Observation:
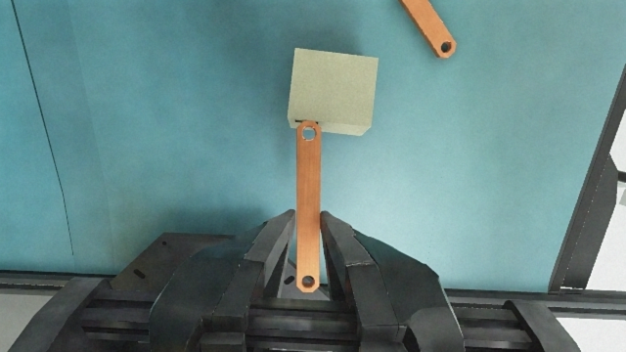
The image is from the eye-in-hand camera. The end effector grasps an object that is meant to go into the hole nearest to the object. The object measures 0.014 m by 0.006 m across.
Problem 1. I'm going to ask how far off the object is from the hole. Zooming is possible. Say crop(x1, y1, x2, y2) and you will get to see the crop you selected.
crop(260, 80, 390, 210)
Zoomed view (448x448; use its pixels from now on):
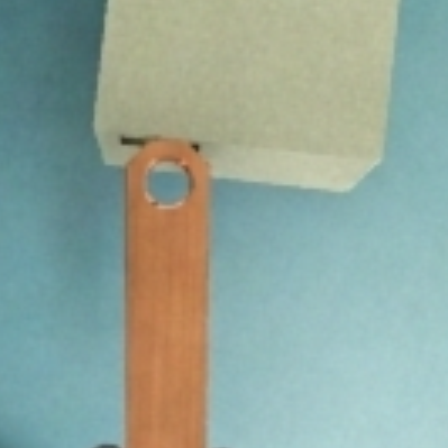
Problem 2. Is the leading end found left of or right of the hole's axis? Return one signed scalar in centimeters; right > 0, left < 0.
0.1
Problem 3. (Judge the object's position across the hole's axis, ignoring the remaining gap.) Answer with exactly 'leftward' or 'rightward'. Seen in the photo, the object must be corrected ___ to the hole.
leftward
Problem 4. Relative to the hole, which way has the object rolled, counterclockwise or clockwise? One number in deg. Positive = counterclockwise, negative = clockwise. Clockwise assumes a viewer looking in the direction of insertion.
-1
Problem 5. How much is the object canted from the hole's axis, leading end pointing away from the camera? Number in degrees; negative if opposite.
-8
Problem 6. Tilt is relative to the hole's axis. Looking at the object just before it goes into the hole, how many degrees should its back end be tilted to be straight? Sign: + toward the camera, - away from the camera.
+8°
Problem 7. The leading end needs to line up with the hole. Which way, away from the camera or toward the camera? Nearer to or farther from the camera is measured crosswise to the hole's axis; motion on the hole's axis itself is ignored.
away
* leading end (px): [167, 141]
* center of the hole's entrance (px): [159, 144]
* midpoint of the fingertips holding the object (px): [166, 447]
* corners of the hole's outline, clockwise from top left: [118, 135], [199, 145], [198, 153], [120, 144]
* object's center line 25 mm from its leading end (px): [166, 289]
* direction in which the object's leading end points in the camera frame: [0.01, -0.99, -0.12]
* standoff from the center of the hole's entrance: 0.2 cm
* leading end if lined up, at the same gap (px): [157, 157]
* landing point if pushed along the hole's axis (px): [169, 127]
